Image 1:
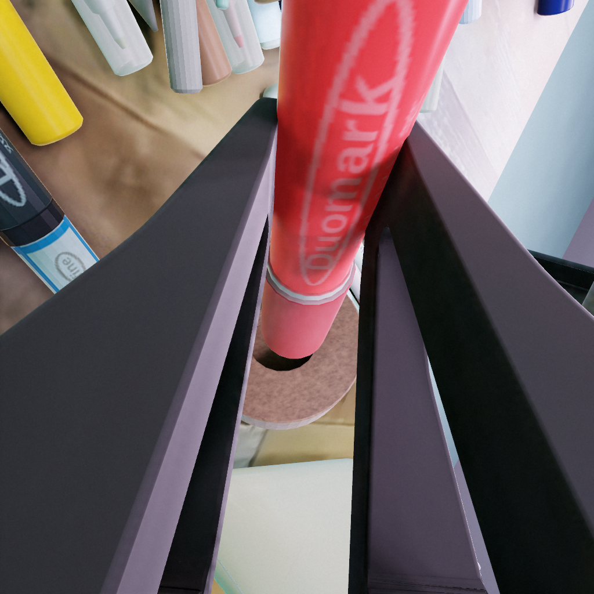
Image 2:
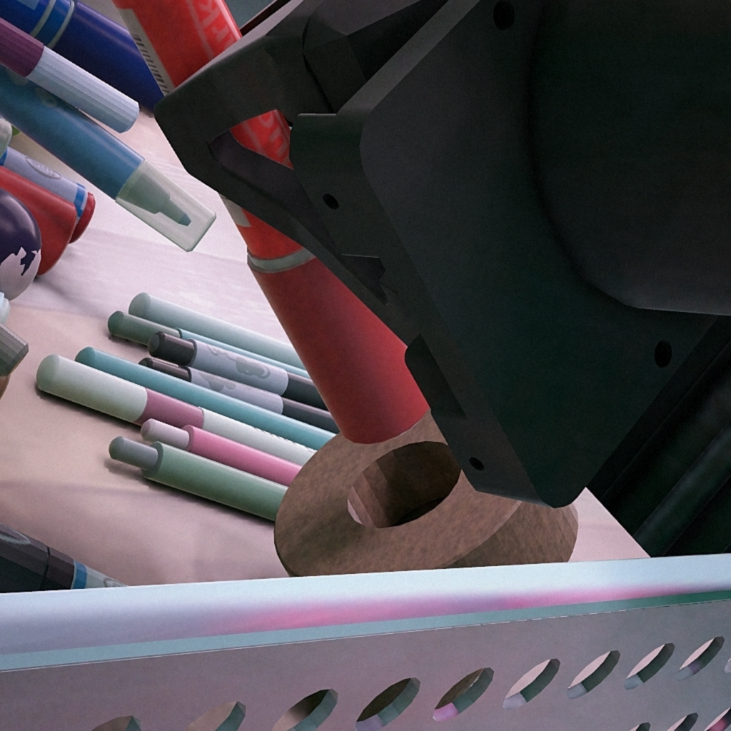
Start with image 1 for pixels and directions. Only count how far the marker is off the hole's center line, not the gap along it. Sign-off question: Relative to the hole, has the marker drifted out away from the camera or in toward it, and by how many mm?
In toward the camera, 2.5 mm
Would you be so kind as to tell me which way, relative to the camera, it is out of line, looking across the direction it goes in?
Toward the camera
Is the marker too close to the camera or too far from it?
Too close
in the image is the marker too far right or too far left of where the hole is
too far right
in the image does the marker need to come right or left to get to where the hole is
left
